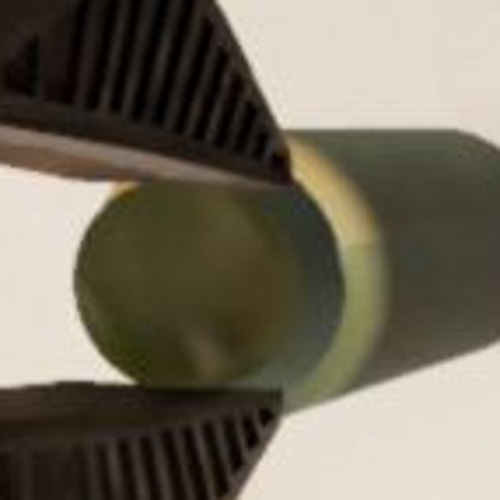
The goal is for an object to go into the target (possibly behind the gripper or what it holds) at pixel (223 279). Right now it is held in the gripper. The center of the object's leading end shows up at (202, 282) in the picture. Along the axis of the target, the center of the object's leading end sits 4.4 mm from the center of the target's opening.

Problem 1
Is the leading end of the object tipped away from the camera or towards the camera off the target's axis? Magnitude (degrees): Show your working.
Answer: Leading end at (202, 282)
10 mm back along its center line: (158, 290)
If it were straight, that would be at (153, 290)
The difference has a component of 4.8 px towards the camera
At about 7.67 px/mm, that's 4.8 / 7.67 = 0.6 mm
Its back end leans asin(0.6 / 10) = 3° that way, so its leading end points away from the camera
Answer: Away, 3°
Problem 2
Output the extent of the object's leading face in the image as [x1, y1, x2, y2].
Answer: [103, 178, 302, 385]
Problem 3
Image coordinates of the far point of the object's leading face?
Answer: (105, 299)
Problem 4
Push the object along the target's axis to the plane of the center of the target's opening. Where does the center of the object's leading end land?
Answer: (222, 279)
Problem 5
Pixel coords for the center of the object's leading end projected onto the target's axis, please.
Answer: (203, 282)
